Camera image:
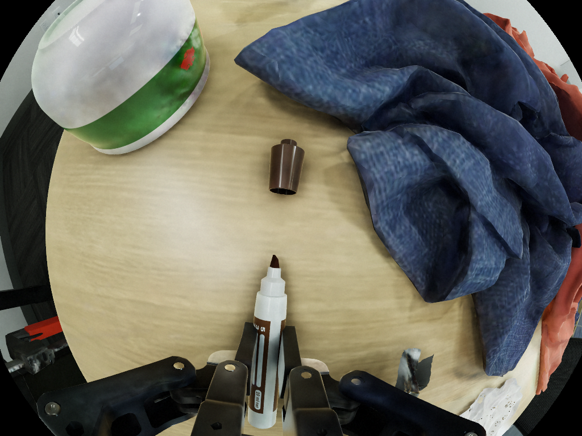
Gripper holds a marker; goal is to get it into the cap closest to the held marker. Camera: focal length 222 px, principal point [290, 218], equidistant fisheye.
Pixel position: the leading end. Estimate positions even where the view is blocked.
[275, 255]
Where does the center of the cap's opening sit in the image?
[282, 191]
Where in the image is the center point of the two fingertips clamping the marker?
[268, 339]
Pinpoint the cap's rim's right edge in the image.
[296, 193]
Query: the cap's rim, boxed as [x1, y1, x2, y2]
[269, 188, 296, 194]
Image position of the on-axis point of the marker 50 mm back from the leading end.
[267, 343]
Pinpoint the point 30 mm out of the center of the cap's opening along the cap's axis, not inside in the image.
[276, 249]
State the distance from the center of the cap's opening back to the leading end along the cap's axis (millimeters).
33 mm
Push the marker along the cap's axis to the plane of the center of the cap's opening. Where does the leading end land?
[282, 192]
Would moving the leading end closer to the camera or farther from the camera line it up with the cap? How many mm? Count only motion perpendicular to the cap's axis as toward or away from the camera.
Hard to tell from this view: somewhere between 9 mm closer and 1 mm farther. I'd look again from closer, or from another side.
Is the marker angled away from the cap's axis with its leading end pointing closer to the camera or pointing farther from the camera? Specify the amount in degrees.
Farther, 1°
